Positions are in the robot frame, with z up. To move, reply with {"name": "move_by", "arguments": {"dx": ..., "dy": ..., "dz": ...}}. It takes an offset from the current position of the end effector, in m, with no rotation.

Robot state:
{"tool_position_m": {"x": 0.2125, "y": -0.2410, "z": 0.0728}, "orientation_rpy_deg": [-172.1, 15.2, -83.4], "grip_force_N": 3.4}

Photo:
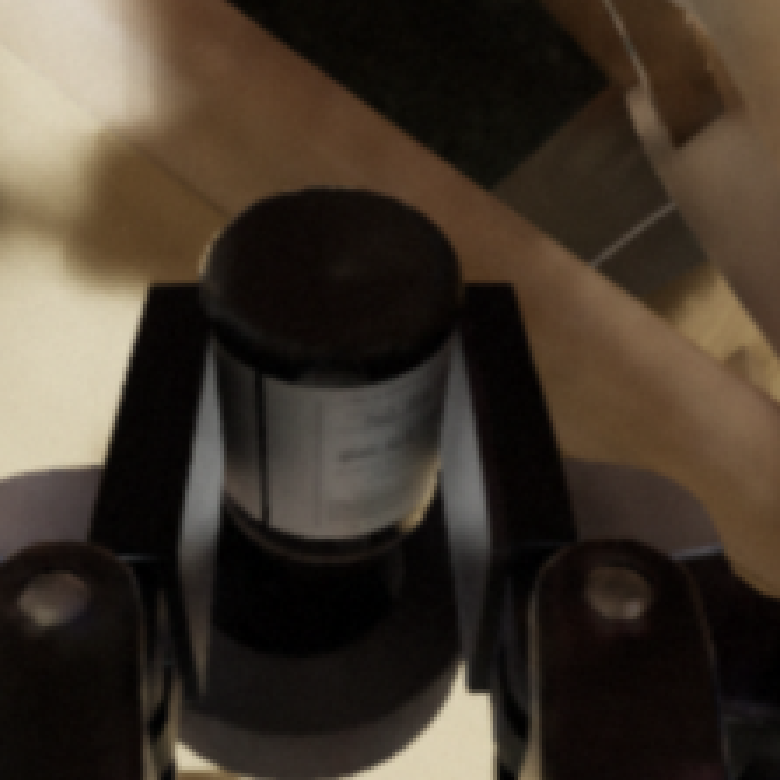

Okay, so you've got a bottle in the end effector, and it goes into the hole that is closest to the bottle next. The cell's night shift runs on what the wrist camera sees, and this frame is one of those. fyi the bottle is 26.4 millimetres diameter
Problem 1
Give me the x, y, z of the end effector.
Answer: {"x": 0.2125, "y": -0.2410, "z": 0.0728}
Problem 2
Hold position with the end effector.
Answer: {"name": "move_by", "arguments": {"dx": 0.0000, "dy": 0.0000, "dz": 0.0000}}
